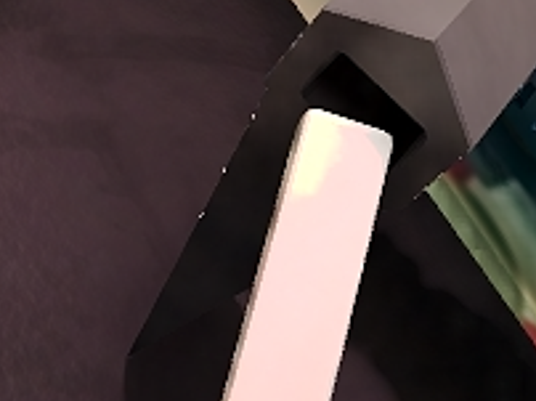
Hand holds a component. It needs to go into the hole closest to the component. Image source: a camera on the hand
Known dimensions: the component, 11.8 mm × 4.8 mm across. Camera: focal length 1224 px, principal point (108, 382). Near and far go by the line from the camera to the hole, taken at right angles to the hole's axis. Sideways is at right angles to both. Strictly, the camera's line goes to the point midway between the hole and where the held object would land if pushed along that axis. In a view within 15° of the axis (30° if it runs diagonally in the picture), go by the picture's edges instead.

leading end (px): (346, 126)
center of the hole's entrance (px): (362, 114)
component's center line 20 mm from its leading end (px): (310, 265)
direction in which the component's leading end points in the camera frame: [0.28, -0.91, 0.31]
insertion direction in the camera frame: [0.55, -0.59, 0.60]
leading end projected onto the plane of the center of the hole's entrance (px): (361, 111)

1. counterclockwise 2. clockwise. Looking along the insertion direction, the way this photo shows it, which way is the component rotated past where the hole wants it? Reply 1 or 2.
1

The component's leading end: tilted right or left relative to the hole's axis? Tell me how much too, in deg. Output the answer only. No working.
24.2° left

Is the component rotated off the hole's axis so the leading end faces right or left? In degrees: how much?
24.2° left

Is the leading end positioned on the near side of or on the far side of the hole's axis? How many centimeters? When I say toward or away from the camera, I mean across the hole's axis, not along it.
0.0 cm

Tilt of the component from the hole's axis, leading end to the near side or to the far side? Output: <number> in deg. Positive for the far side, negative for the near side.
-16.6
